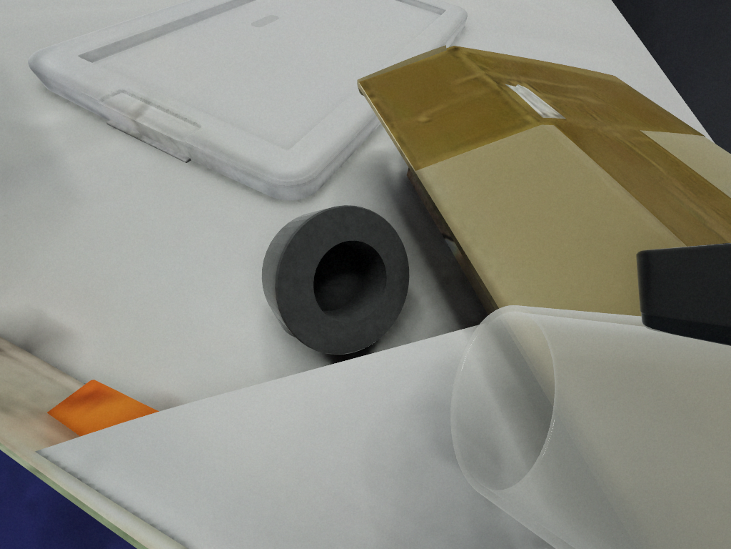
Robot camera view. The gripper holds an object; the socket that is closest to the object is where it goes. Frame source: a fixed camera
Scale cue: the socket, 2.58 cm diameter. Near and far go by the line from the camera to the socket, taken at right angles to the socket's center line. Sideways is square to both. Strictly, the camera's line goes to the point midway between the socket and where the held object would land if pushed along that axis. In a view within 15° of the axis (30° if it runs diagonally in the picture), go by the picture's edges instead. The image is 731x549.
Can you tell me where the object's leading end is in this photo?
(512, 395)

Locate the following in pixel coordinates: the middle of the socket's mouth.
(353, 282)

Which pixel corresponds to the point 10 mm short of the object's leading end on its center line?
(611, 431)

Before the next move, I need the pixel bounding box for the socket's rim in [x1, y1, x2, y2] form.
[313, 240, 386, 322]

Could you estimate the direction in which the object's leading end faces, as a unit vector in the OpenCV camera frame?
[-0.50, 0.05, 0.86]

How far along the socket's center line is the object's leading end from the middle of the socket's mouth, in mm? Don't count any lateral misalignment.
53 mm

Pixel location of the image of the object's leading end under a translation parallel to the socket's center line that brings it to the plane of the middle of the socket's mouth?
(340, 307)

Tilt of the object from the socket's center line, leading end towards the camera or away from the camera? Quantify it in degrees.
away, 4.8°

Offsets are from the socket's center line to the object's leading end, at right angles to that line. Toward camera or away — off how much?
1 mm toward the camera.

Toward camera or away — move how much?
1 mm away from the camera.

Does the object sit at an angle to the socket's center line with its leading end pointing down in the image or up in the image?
down

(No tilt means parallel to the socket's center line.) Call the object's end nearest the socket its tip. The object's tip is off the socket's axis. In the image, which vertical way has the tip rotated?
Down

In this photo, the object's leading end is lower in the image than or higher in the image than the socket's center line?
lower

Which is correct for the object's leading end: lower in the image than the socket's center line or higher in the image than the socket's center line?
lower

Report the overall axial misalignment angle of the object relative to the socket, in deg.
9.6°
